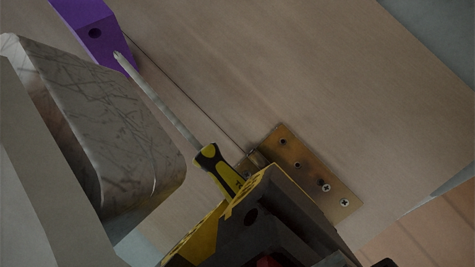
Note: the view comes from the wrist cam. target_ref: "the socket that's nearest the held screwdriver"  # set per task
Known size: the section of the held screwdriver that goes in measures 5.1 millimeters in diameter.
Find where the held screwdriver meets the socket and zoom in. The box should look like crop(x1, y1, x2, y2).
crop(60, 10, 160, 110)
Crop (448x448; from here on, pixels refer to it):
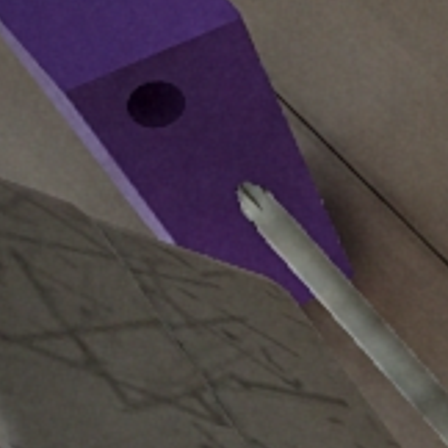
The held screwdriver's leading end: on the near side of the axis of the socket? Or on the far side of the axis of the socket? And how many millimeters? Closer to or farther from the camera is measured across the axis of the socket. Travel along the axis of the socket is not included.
Far side, 2.1 mm
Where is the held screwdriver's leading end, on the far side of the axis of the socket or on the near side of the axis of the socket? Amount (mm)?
Far side, 2.1 mm
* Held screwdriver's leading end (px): [241, 185]
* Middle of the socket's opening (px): [156, 105]
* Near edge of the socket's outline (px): [139, 85]
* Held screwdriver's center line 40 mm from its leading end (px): [411, 378]
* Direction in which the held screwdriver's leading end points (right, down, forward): [-0.67, -0.75, 0.03]
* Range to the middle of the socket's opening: 17.5 cm
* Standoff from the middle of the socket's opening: 16.2 mm
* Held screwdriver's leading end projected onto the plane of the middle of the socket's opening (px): [174, 108]
